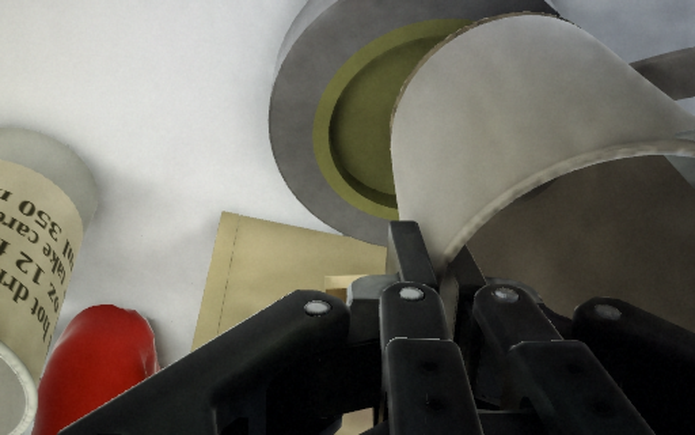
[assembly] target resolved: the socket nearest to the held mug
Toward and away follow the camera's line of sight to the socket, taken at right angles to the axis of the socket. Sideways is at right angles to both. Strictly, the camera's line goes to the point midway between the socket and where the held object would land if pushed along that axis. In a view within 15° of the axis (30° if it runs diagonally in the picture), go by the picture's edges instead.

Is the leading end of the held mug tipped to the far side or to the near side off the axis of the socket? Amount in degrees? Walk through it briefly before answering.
Leading end at [498, 121]
50 mm back along its center line: [537, 192]
If it were straight, that would be at [531, 204]
The difference has a component of 9.6 px to the near side
At about 2.48 px/mm, that's 9.6 / 2.48 = 3.9 mm
Its tail end leans asin(3.9 / 50) = 4° that way, so its leading end points to the far side
Answer: Far side, 4 degrees
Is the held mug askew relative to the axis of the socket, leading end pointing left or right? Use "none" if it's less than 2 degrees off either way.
Left
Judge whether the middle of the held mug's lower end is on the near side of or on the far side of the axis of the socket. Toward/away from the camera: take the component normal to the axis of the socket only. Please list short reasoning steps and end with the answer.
Leading end at [498, 121], socket at [428, 130]
Gap along the axis ≈ 27.1 mm
Pushed straight in, it lands at [484, 86]
Its miss has a component of 24.1 px to the near side
Scale that way ≈ 2.1 px/mm
Offset = 24.1 / 2.1 = 11.5 mm
Answer: Near side
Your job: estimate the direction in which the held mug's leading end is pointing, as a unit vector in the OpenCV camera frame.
[-0.05, -0.55, 0.83]
